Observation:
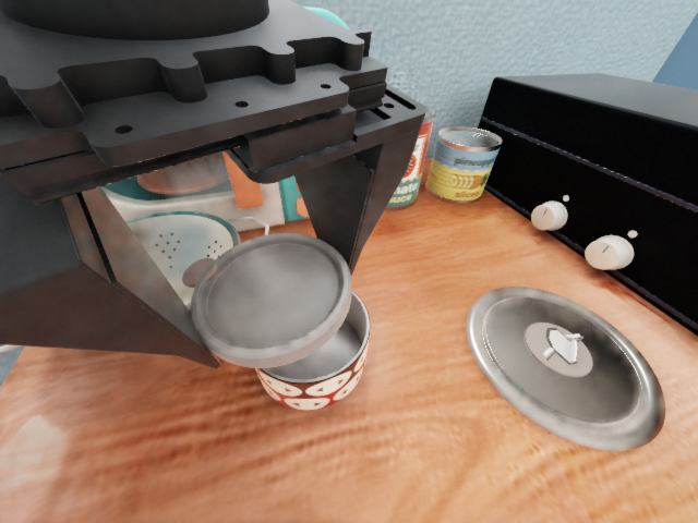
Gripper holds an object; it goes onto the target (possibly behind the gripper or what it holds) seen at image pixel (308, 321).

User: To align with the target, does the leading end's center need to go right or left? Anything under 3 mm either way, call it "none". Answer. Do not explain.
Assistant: Right

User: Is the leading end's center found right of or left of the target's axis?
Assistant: Left

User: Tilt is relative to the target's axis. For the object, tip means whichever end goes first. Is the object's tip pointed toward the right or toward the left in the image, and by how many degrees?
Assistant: Toward the right, 3.5°

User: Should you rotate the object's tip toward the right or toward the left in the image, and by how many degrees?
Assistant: Toward the left, 3.5°

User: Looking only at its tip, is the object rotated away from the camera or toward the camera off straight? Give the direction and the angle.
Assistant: Away from the camera, 2.3°
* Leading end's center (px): (277, 295)
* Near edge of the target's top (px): (322, 381)
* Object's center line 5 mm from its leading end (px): (274, 288)
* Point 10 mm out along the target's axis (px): (307, 309)
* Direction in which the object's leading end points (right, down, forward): [0.02, 0.70, 0.72]
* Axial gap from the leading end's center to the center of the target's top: 0.0224 m
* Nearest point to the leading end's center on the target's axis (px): (305, 293)
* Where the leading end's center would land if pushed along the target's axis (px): (284, 324)
